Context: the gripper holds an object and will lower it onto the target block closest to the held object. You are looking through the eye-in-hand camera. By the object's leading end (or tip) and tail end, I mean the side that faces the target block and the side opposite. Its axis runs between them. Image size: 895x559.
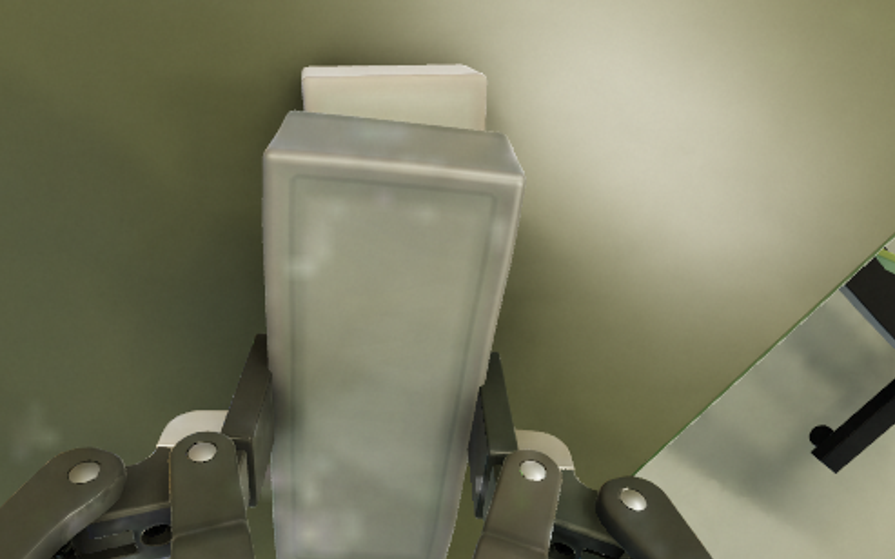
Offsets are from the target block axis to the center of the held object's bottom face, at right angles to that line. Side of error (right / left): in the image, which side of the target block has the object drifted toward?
Left

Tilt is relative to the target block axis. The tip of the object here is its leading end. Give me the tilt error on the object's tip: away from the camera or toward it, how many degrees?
Toward the camera, 5°

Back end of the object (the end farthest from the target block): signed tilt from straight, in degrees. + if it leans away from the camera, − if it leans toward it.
5°

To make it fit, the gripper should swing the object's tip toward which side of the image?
Left

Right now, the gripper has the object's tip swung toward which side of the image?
Right

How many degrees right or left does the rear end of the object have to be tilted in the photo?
9° right.

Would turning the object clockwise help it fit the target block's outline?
No.

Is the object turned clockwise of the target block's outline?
Yes.

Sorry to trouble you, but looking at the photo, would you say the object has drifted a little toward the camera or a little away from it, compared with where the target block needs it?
away

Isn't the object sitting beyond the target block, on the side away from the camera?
Yes
